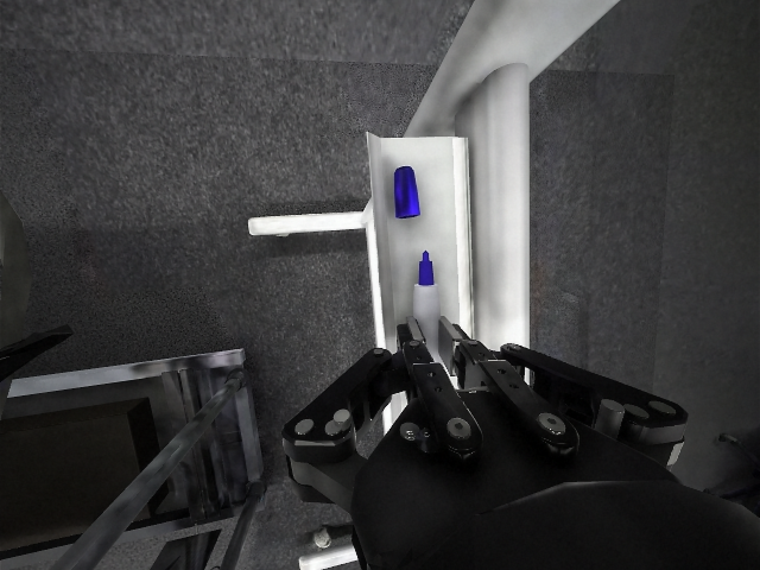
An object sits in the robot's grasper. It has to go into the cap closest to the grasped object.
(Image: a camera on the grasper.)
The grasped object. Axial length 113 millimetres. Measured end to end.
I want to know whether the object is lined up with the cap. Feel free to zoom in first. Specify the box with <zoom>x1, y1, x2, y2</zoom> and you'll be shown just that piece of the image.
<zoom>360, 170, 480, 290</zoom>
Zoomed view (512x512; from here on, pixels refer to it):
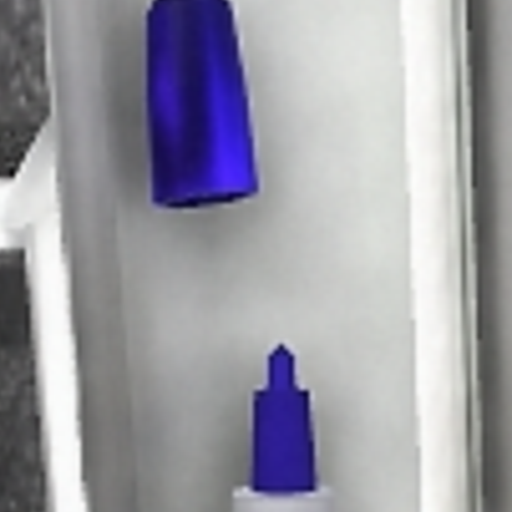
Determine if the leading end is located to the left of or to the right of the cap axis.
Right
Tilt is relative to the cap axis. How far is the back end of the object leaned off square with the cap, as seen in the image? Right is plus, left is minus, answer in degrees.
-4°
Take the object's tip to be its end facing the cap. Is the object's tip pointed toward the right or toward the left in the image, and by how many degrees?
Toward the right, 4°
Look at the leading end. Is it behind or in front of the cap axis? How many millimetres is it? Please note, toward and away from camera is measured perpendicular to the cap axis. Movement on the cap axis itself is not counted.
Can't tell exactly from this view: somewhere between 10.0 mm in front and 14.0 mm behind. I'd look again from closer, or from another side.
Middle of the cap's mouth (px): (205, 200)
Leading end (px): (280, 342)
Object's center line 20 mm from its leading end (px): (283, 476)
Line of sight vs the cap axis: 83 degrees
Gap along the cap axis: 21.6 mm
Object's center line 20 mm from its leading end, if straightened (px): (292, 476)
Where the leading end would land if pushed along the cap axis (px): (267, 193)
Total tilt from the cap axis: 4 degrees
